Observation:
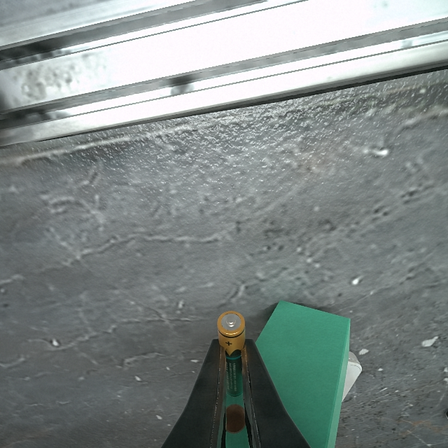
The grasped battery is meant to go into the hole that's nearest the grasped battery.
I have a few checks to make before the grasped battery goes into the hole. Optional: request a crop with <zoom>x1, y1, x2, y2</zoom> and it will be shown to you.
<zoom>180, 268, 360, 448</zoom>
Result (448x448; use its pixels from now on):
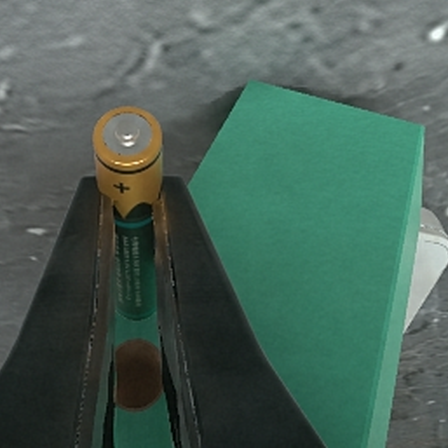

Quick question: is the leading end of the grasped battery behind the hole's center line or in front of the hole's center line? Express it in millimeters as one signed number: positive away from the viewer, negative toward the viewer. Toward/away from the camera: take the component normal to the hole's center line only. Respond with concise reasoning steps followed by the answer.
Leading end at (136, 291), hole at (135, 373)
Gap along the axis ≈ 15.7 mm
Pushed straight in, it lands at (146, 348)
Its miss has a component of 21.2 px away from the viewer
Scale that way ≈ 5.88 px/mm
Offset = 21.2 / 5.88 = 3.6 mm
Answer: 3.6

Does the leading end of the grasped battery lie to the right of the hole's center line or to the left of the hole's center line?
Right

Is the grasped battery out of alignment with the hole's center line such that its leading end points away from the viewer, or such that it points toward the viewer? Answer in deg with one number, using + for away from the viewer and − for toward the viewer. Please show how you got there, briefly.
If it were straight, the grasped battery would be seen about 35° from end-on
It's seen about 26° from end-on
Its back end leans 35 - 26 = 9° toward the viewer, so its leading end points away from the viewer
Answer: 9
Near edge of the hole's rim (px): (141, 407)
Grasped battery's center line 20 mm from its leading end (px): (132, 227)
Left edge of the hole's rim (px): (107, 381)
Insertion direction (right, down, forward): [0.15, 0.93, 0.33]
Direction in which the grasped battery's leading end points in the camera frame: [0.05, 0.88, 0.48]
